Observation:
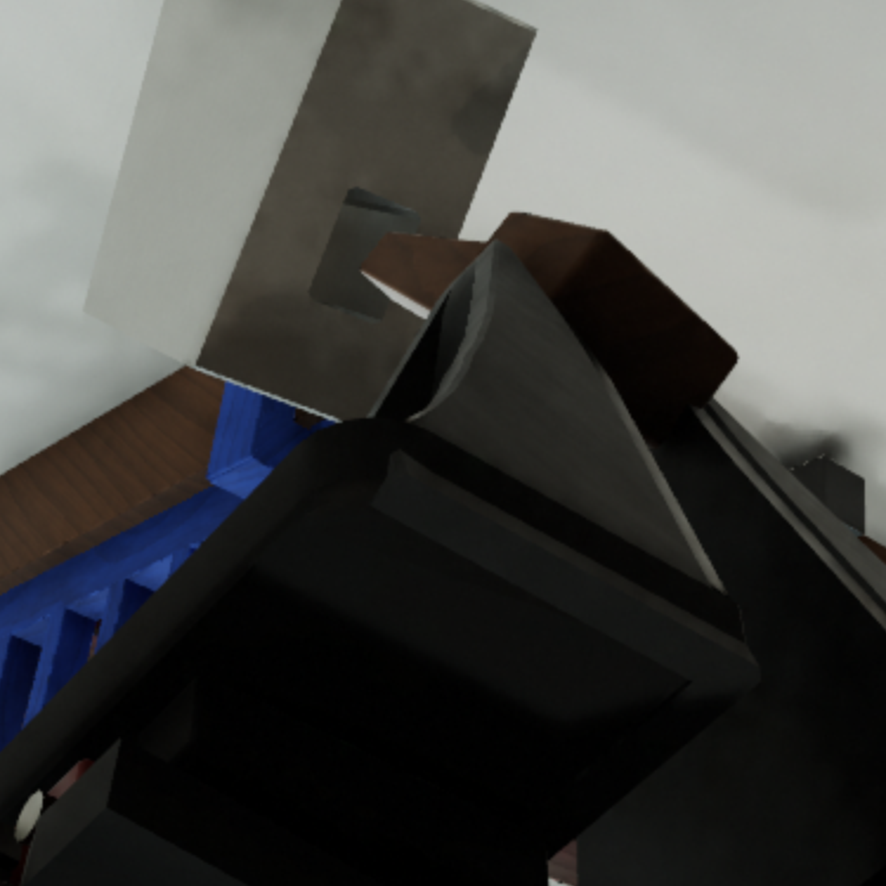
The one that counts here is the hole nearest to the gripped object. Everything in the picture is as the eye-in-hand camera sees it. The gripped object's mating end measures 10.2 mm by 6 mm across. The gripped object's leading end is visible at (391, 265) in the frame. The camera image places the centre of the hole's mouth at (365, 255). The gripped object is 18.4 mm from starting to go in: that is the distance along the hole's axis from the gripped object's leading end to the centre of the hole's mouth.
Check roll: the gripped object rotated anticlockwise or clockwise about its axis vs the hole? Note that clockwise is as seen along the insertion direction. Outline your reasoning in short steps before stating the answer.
Across its leading end, its midline runs from (375, 286) to (407, 245)
Matched to the hole, that would run from (381, 290) to (400, 241)
So it's rolled about 18° clockwise
=> clockwise

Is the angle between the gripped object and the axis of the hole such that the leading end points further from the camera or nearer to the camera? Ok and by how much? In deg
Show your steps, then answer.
Leading end at (391, 265)
50 mm back along its center line: (587, 328)
If it were straight, that would be at (585, 317)
The difference has a component of 4.6 px further from the camera
At about 10.16 px/mm, that's 4.6 / 10.16 = 0.5 mm
Its tail end leans asin(0.5 / 50) = 1° that way, so its leading end points nearer to the camera
=> 1° nearer

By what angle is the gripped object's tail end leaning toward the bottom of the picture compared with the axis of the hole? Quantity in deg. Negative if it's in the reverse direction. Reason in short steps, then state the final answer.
Leading end at (391, 265)
50 mm back along its center line: (587, 328)
If it were straight, that would be at (585, 317)
The difference has a component of 10.0 px toward the bottom of the picture
At about 11.39 px/mm, that's 10.0 / 11.39 = 0.9 mm
Its tail end leans asin(0.9 / 50) = 1° that way, so its leading end points toward the top of the picture
=> +1

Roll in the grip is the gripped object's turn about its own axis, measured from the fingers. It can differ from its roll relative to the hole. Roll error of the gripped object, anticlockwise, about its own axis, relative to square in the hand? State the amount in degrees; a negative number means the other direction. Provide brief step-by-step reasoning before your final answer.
Across its leading end, its midline runs from (375, 286) to (407, 245)
Square in the fingers, that would run from (378, 288) to (404, 243)
So it's rolled about 9° clockwise
=> -9

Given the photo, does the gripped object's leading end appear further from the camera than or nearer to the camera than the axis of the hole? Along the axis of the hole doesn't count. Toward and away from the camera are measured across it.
nearer

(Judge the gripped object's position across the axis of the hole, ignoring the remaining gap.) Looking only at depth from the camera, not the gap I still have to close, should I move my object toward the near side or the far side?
Toward the far side.

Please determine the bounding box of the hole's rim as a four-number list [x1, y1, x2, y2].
[305, 184, 423, 326]

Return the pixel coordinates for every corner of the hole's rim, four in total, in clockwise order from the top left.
(350, 184), (423, 214), (379, 326), (305, 297)

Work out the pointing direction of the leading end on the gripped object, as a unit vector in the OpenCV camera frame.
[-0.39, 0.00, 0.92]

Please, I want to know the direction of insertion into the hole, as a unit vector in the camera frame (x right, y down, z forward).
[-0.39, 0.02, 0.92]

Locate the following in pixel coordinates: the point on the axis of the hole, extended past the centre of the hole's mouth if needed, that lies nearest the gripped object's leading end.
(421, 270)

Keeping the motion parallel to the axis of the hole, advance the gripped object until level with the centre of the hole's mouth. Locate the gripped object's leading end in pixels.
(337, 251)

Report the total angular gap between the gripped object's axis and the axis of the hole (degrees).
1

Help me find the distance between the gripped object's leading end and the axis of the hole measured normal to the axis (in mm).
3.5
